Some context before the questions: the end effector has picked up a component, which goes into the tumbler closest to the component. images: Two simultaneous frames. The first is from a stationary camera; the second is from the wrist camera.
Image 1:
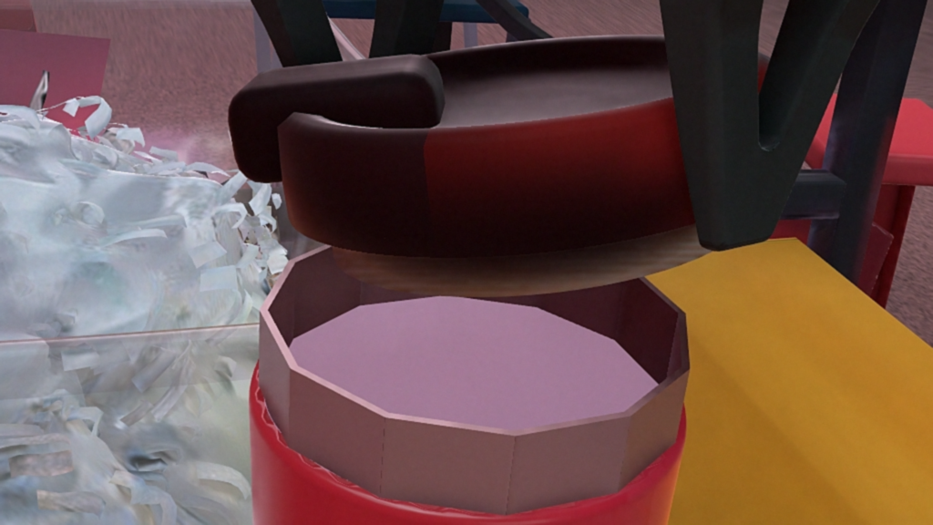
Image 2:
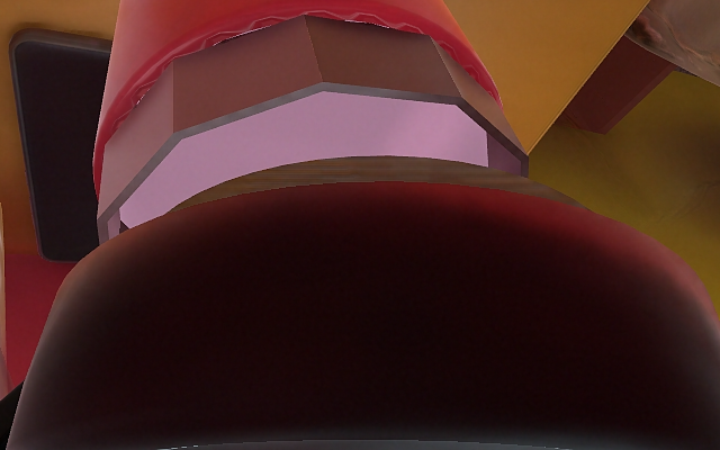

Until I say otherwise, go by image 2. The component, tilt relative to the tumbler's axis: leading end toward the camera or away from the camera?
Toward
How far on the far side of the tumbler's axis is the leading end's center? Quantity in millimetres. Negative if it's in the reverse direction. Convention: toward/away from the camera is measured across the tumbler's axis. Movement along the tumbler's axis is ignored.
-7.4
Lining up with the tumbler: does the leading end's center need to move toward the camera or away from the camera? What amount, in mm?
Away, 7.4 mm
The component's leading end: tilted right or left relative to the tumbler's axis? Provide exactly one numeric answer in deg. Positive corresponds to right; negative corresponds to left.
14
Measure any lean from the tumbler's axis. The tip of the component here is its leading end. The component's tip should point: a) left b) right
a
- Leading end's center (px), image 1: (538, 226)
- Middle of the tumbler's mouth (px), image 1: (478, 313)
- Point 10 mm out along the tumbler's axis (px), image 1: (483, 263)
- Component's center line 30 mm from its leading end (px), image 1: (521, 56)
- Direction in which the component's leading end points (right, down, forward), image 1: [0.12, 0.94, 0.31]
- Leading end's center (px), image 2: (376, 313)
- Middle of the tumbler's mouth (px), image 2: (329, 257)
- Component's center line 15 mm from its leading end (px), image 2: (375, 413)
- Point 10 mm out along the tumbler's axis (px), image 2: (339, 304)
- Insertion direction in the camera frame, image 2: [-0.22, -0.77, 0.60]
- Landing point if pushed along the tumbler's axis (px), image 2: (352, 226)
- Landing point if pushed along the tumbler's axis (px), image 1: (527, 312)
